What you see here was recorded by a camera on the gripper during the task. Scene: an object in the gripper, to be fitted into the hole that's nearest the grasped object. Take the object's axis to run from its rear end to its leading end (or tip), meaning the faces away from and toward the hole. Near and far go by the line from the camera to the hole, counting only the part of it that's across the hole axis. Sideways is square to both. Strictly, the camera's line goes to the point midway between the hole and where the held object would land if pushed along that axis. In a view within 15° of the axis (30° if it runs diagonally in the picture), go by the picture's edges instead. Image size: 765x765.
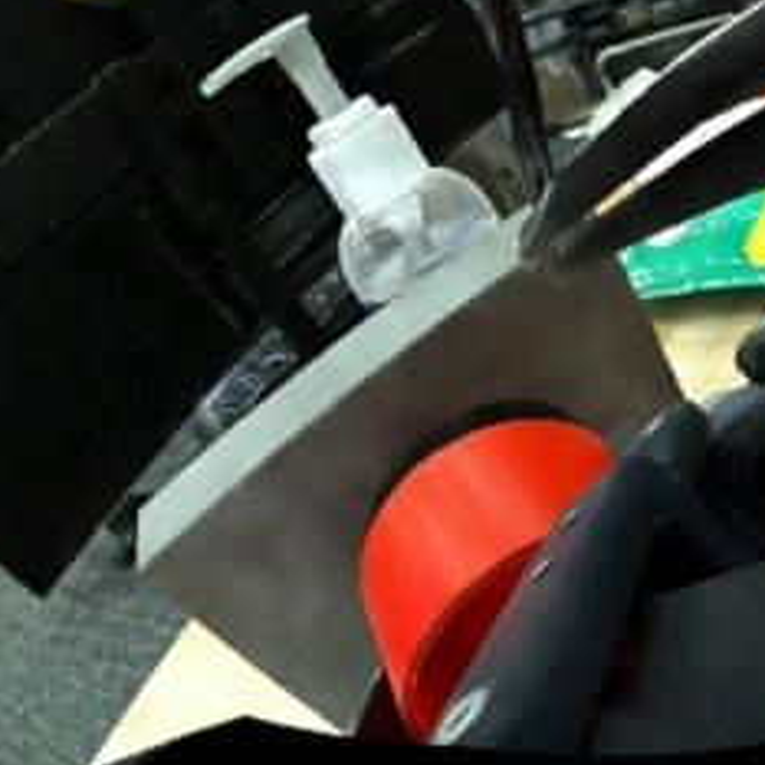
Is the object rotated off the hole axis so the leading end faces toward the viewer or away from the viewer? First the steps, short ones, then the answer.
If it were straight, the object would be seen about 39° from end-on
It's seen about 45° from end-on
Its rear end leans 45 - 39 = 6° away from the viewer, so its leading end points toward the viewer
Answer: toward
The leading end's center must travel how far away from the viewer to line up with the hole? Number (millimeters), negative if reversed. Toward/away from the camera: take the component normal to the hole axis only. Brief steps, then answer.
Leading end at (502, 544), hole at (497, 527)
Gap along the axis ≈ 17.2 mm
Pushed straight in, it lands at (472, 505)
Its miss has a component of 33.2 px toward the viewer
Scale that way ≈ 3.57 px/mm
Offset = 33.2 / 3.57 = 9.3 mm
Answer: 9.3
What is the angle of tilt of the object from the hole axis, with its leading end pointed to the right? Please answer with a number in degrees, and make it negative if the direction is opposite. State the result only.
4
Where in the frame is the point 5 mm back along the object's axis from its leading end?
(511, 560)
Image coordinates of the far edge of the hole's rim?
(556, 603)
